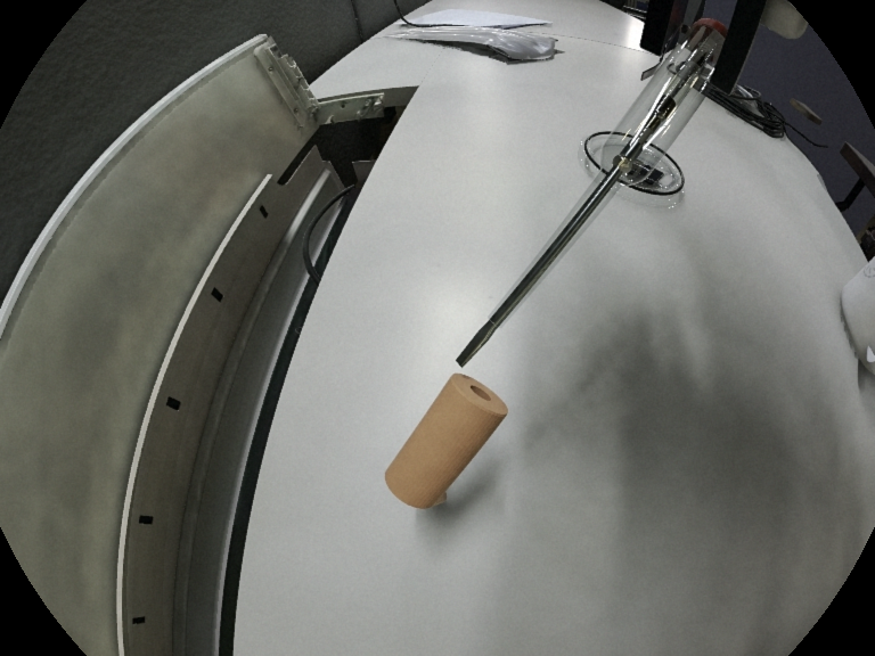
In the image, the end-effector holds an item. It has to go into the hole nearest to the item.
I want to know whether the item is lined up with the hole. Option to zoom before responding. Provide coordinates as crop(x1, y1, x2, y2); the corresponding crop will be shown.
crop(370, 230, 570, 430)
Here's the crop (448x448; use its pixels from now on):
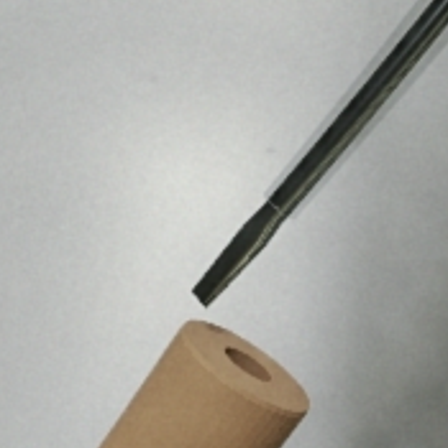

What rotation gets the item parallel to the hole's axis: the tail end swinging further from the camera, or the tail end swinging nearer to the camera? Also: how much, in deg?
2° further

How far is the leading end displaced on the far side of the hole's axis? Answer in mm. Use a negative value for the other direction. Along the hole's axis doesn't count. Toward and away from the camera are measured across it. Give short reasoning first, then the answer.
Leading end at x=198, y=299, hole at x=248, y=364
Gap along the axis ≈ 2.5 mm
Pushed straight in, it lands at x=186, y=317
Its miss has a component of 4.4 px further from the camera
Scale that way ≈ 2.5 px/mm
Offset = 4.4 / 2.5 = 1.8 mm
Final answer: 1.8

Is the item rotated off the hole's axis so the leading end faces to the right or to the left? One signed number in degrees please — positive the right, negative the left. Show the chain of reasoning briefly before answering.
Leading end at x=198, y=299
30 mm back along its center line: x=377, y=88
If it were straight, that would be at x=348, y=69
The difference has a component of 35.4 px to the right
At about 9.45 px/mm, that's 35.4 / 9.45 = 3.7 mm
Its tail end leans asin(3.7 / 30) = 7° that way, so its leading end points to the left
Final answer: -7
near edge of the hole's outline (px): x=244, y=371
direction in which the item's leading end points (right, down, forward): [-0.61, 0.75, 0.24]
